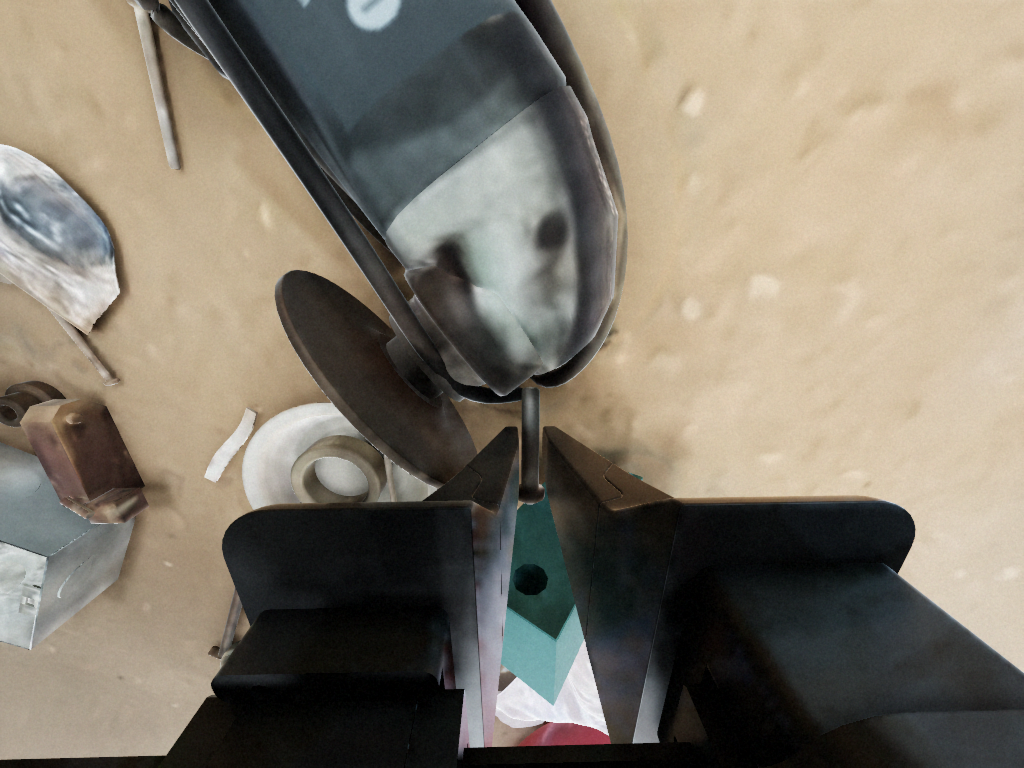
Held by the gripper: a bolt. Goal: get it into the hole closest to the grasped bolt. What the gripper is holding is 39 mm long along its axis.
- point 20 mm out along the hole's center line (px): x=530, y=536
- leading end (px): x=529, y=500
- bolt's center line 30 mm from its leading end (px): x=530, y=414
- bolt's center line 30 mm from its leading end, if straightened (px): x=530, y=421
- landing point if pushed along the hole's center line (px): x=529, y=569
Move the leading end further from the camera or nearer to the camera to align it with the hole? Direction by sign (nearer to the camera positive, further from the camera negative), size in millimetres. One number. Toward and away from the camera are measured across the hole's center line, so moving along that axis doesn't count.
3.8
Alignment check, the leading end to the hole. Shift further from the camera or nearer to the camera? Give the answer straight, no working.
nearer
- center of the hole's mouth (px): x=530, y=578
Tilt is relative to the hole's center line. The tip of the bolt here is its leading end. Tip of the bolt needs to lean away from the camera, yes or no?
Yes
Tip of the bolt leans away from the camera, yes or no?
No
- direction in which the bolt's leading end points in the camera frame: [0.00, 0.99, 0.14]
